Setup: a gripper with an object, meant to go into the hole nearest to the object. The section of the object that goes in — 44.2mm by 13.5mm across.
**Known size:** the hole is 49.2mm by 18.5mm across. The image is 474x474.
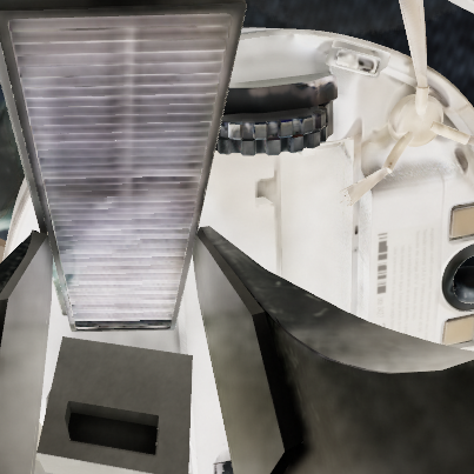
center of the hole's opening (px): x=110, y=426
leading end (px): x=117, y=315
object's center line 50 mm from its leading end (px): x=115, y=256
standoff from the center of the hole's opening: 103.1 mm
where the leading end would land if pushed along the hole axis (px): x=120, y=404
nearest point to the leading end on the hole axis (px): x=103, y=343

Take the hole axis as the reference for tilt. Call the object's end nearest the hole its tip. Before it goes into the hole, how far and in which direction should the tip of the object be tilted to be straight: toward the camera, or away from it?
5° toward the camera

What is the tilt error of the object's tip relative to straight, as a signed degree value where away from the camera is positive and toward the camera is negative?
+5°

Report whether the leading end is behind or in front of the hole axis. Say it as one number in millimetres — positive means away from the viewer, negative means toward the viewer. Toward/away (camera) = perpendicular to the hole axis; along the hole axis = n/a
10.7

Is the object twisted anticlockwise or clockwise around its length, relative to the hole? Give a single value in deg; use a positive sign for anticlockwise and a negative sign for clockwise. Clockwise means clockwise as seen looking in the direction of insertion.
9

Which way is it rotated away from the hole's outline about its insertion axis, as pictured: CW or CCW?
CCW
